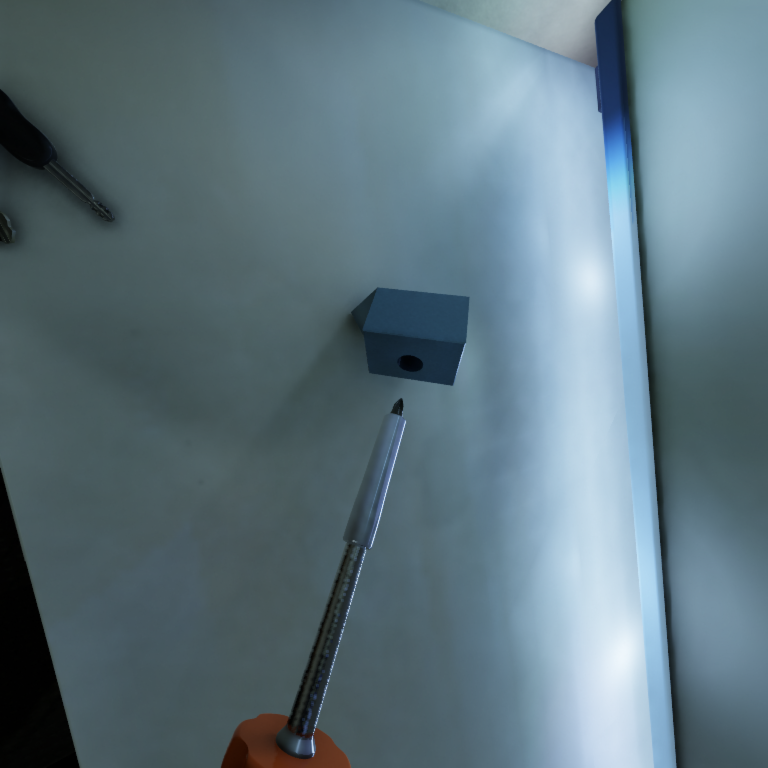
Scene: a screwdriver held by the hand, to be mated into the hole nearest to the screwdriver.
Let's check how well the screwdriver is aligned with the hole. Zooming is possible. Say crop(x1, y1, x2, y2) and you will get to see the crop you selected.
crop(350, 350, 480, 480)
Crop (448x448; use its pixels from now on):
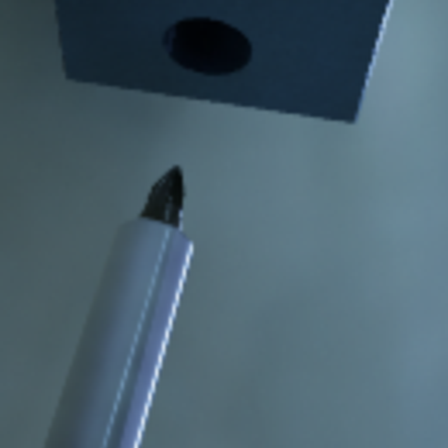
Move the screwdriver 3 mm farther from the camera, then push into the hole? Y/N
No. That move goes the wrong way. Swing the screwdriver's rear end 4 degrees right and 3 degrees farther from the camera, pivoting on its leading end. Move the screwdriver 3 mm closer to the camera. Then push it straight in.
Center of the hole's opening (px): (207, 47)
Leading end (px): (177, 168)
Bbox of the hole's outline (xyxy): [162, 17, 251, 74]
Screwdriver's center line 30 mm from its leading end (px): (112, 381)
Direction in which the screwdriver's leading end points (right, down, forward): [0.28, -0.77, 0.57]
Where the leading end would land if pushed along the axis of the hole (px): (200, 59)
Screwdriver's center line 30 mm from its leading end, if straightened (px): (129, 390)
